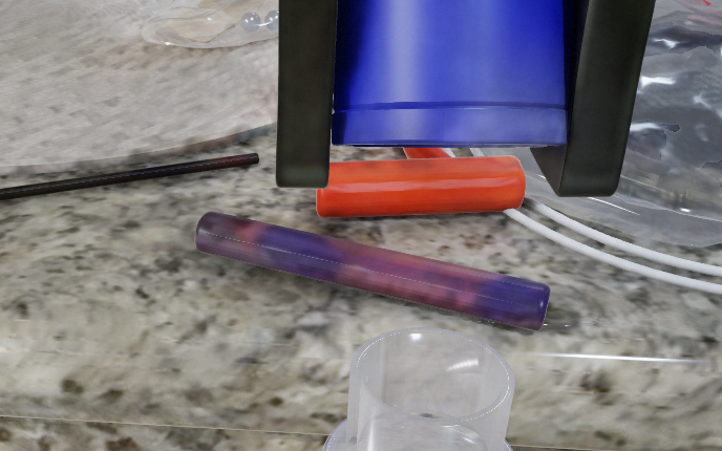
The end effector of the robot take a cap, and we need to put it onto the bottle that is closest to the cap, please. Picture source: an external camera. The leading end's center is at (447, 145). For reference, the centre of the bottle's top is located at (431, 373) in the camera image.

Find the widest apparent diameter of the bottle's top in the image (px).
165 px
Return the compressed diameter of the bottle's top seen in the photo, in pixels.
98 px
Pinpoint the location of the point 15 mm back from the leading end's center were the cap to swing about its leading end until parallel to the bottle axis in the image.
(461, 32)
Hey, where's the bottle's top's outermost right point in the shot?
(515, 383)
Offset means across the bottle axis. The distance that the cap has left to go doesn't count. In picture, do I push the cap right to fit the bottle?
Yes
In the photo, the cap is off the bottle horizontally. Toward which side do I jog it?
The right side
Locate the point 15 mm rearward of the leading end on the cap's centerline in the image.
(452, 27)
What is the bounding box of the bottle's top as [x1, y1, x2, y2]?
[350, 326, 514, 426]
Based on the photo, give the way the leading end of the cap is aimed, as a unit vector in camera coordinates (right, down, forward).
[-0.01, 0.98, 0.18]
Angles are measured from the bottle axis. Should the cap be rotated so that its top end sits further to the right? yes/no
yes
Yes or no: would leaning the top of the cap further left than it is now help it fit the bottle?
no
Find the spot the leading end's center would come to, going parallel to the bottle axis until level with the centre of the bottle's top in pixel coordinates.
(420, 370)
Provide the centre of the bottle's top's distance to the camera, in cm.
14.7 cm
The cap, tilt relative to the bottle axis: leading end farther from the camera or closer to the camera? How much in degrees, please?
closer, 25 degrees
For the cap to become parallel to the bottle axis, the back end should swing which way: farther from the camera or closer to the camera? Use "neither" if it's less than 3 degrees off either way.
closer
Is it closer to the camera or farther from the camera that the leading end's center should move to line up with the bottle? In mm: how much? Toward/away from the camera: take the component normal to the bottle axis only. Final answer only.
closer, 0.2 mm
